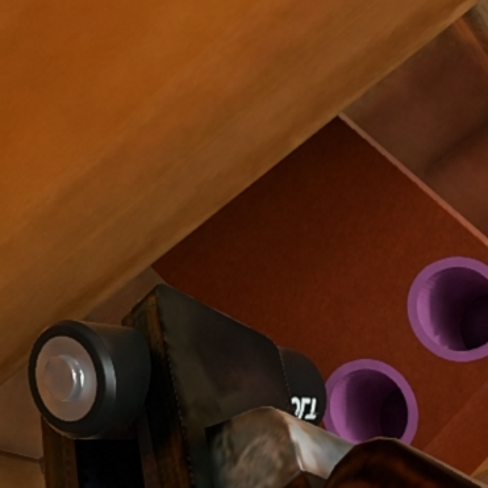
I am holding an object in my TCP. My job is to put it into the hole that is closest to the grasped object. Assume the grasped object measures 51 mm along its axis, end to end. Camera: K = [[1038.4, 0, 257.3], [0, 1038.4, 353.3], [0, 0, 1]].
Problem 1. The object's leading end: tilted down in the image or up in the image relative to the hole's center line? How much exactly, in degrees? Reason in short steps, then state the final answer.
Leading end at [292, 392]
50 mm back along its center line: [52, 381]
If it were straight, that would be at [70, 334]
The difference has a component of 50.5 px down in the image
At about 8.88 px/mm, that's 50.5 / 8.88 = 5.7 mm
Its tail end leans asin(5.7 / 50) = 7° that way, so its leading end points up in the image
So: up, 7°
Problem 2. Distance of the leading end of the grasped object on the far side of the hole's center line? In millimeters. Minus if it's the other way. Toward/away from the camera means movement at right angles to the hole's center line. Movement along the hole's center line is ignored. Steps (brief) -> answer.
Leading end at [292, 392], hole at [368, 410]
Gap along the axis ≈ 25.8 mm
Pushed straight in, it lands at [366, 411]
Its miss has a component of 1.2 px away from the camera
Scale that way ≈ 5.19 px/mm
Offset = 1.2 / 5.19 = 0.2 mm
So: 0.2
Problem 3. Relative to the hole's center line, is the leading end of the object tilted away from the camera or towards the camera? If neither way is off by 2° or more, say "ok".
ok
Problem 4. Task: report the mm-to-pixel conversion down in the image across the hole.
5.8
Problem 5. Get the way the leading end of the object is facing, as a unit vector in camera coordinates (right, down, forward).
[0.57, 0.05, 0.82]
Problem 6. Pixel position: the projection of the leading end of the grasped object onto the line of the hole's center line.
[294, 390]
